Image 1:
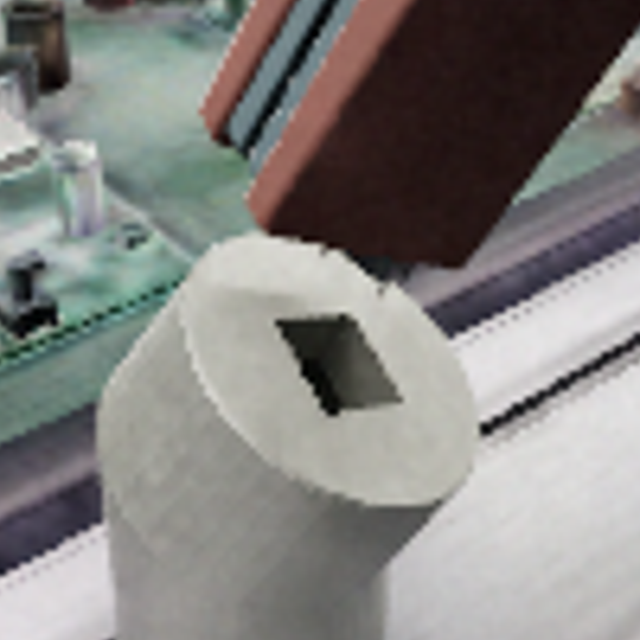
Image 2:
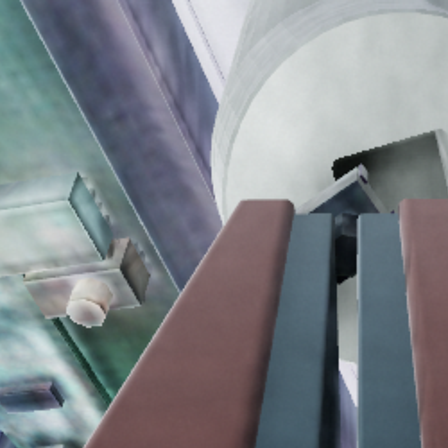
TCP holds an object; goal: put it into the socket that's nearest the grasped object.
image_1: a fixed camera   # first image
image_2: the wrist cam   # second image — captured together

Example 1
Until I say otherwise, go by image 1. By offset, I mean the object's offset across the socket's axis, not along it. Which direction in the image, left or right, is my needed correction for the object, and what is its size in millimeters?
Right, 3.6 mm
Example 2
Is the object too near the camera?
No
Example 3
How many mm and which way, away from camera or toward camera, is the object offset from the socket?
4.3 mm away from the camera.
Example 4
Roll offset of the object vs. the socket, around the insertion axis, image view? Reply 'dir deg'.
ccw 21
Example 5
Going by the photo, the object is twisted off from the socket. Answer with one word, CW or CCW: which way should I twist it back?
CW
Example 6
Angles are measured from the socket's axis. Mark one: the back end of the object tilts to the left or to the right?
left
